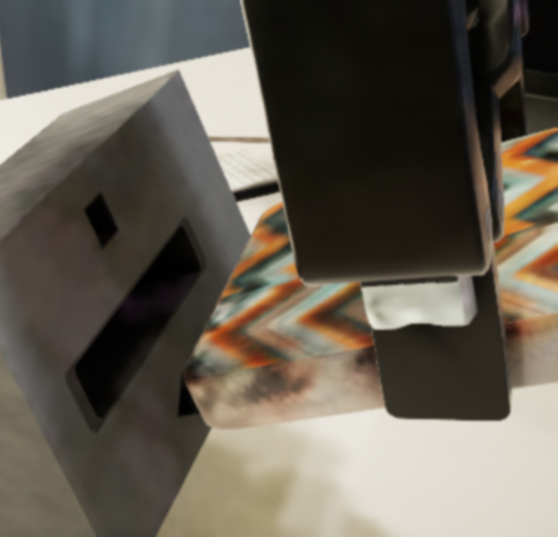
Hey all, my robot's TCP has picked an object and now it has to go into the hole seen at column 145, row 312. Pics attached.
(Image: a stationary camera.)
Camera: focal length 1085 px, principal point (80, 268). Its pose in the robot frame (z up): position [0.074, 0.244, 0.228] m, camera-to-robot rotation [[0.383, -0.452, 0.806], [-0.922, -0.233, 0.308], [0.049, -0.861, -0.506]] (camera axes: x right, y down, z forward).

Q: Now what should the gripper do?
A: Roll the object 5 degrees clockwise, as seen from its rear end. Move the object 4.4 mm toward the top of the picture and 10.7 mm to the far side. Then push it straight in.
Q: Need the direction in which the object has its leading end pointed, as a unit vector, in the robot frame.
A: [0.02, 0.87, -0.49]
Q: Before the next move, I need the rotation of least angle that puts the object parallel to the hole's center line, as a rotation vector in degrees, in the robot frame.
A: [-1, 1, 1]
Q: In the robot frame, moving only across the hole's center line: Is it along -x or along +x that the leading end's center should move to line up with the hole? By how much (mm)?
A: 11.6 mm +x
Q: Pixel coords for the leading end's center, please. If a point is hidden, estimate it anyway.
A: (235, 308)
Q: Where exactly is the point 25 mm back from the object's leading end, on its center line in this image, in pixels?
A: (333, 287)
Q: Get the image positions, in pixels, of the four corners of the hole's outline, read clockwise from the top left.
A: (182, 223), (202, 268), (100, 422), (72, 368)
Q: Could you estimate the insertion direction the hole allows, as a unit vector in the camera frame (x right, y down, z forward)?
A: [-0.82, 0.23, 0.52]
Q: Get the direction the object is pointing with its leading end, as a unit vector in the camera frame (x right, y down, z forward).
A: [-0.82, 0.21, 0.53]
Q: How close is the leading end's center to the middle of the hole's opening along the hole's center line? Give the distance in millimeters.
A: 29.9 mm
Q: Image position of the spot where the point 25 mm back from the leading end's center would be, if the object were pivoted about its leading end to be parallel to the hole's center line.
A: (333, 285)
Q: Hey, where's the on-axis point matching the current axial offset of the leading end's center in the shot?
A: (247, 287)
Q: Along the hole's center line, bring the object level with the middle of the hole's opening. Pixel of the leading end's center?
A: (129, 333)
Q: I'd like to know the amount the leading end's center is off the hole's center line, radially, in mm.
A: 11.6
